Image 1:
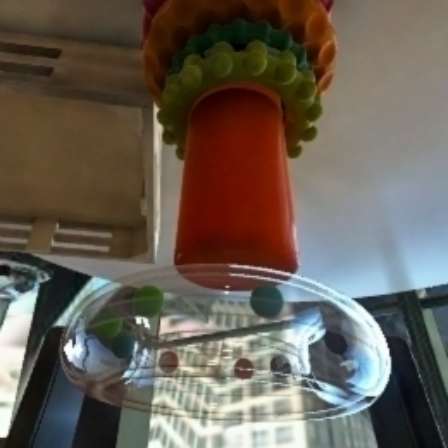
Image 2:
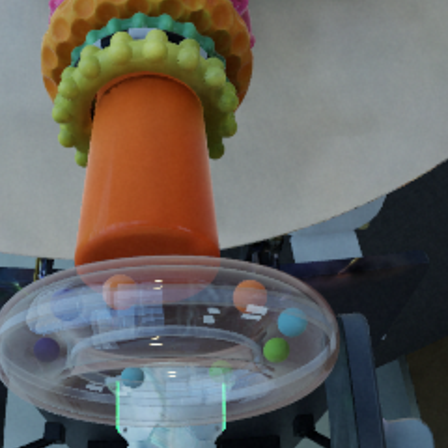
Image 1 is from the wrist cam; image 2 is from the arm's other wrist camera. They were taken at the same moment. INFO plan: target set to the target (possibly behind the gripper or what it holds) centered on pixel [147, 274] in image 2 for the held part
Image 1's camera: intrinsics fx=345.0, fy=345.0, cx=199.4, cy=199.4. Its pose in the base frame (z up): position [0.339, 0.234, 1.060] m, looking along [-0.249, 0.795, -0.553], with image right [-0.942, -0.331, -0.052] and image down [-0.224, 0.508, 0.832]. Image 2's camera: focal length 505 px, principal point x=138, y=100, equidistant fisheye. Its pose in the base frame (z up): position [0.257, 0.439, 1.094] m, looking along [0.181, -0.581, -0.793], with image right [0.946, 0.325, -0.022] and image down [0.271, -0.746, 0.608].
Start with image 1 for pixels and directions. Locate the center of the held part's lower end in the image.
x=220, y=319
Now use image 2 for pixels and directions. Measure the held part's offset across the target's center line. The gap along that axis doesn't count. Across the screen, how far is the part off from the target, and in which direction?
5 mm to the right
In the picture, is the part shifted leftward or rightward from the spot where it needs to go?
It's shifted rightward.
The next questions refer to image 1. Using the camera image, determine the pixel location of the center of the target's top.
x=235, y=273
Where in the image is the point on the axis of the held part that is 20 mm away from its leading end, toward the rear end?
x=218, y=397
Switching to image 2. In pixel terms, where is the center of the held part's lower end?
x=164, y=321
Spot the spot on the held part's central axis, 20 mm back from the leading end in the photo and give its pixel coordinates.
x=165, y=396
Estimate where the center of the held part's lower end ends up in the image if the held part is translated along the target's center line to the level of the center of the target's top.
x=164, y=274
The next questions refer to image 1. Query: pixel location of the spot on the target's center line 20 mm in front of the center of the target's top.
x=236, y=340
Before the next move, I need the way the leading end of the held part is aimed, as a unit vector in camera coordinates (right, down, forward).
[0.06, -0.78, 0.62]
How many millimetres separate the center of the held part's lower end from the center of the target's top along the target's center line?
14 mm
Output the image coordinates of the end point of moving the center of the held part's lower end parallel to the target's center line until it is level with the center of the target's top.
x=221, y=273
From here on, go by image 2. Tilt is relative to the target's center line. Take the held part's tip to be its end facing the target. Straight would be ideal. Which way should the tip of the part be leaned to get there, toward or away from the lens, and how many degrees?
Away from the lens, 5°
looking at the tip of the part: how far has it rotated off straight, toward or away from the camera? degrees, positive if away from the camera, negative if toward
-5°
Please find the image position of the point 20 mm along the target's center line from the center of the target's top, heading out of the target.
x=146, y=340
